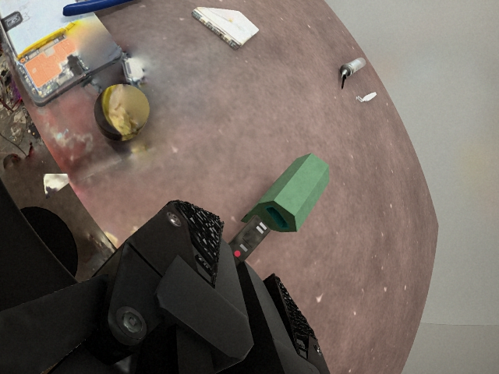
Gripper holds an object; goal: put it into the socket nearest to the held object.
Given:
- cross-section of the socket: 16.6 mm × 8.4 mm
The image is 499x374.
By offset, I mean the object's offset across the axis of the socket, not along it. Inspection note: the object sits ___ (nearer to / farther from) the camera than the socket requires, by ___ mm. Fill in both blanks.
Nearer to, 2 mm

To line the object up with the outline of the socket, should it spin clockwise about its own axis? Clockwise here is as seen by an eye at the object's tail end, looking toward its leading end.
Yes

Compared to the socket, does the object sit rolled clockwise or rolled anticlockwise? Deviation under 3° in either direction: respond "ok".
Anticlockwise

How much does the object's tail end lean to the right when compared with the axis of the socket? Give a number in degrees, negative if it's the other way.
-3

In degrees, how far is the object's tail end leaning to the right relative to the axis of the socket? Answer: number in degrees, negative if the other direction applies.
-3

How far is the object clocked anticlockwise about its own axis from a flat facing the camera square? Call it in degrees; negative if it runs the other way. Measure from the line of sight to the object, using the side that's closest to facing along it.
-16

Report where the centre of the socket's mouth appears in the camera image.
[277, 217]

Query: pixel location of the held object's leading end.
[262, 222]

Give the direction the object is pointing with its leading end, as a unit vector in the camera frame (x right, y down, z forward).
[0.64, -0.65, 0.41]

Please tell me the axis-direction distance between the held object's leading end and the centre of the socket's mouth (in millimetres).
10 mm

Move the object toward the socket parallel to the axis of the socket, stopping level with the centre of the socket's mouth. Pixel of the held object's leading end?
[271, 211]

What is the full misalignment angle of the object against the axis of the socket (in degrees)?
8°
